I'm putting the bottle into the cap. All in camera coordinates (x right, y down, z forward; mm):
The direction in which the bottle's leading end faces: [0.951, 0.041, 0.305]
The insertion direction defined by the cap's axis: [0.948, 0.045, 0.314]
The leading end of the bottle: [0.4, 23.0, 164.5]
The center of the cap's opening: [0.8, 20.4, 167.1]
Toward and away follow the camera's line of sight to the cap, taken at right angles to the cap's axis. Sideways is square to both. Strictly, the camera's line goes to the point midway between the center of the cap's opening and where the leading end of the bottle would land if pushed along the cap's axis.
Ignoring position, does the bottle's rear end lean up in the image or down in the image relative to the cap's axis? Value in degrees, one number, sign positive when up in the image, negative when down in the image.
0

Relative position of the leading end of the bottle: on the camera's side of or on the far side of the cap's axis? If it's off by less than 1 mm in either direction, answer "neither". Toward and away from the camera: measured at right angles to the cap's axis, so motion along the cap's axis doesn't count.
camera's side

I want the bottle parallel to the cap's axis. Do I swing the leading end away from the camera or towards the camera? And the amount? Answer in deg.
away, 1 degree

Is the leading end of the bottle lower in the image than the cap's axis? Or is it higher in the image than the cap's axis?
lower
